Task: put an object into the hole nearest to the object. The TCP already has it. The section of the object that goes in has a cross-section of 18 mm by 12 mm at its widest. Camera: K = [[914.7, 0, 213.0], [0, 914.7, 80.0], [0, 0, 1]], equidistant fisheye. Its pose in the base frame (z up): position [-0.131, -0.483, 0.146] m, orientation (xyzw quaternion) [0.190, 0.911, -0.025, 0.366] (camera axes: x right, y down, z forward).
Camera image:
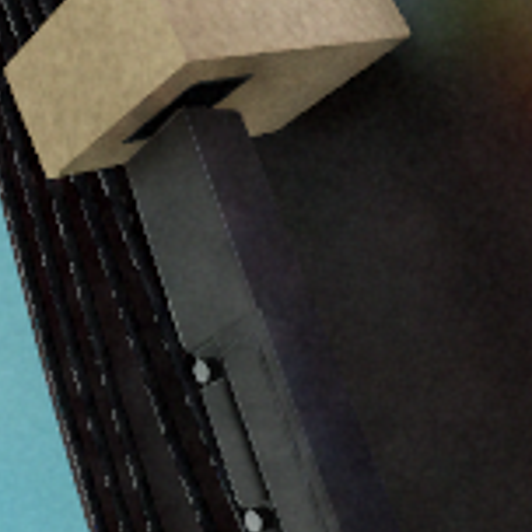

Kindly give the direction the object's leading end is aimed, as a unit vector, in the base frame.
[0.20, -0.96, -0.19]

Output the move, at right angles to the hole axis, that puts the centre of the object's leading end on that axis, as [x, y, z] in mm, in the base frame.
[-1.8, -0.3, -1.8]

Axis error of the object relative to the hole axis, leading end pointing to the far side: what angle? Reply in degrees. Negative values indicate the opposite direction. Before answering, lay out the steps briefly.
If it were straight, the object would be seen about 76° from end-on
It's seen about 66° from end-on
Its tail end leans 76 - 66 = 10° to the near side, so its leading end points to the far side
=> +10

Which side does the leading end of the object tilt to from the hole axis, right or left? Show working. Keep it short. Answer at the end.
Leading end at (180, 134)
50 mm back along its center line: (287, 440)
If it were straight, that would be at (317, 426)
The difference has a component of 30.7 px left
At about 6.88 px/mm, that's 30.7 / 6.88 = 4.5 mm
Its tail end leans asin(4.5 / 50) = 5° that way, so its leading end points right
=> right

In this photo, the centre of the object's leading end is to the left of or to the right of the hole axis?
left

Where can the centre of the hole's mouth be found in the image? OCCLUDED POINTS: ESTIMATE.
(186, 109)

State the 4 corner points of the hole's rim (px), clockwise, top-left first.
(125, 141), (193, 85), (249, 77), (180, 131)

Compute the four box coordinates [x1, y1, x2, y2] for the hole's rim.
[125, 77, 249, 141]

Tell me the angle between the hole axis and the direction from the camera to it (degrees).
75°

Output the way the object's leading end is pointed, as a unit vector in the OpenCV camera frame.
[-0.31, -0.84, 0.45]

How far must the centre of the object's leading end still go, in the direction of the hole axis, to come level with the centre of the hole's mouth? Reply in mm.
3.3 mm

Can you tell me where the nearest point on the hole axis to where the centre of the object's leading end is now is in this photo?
(195, 127)

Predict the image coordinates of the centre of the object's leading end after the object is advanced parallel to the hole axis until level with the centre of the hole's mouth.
(171, 116)
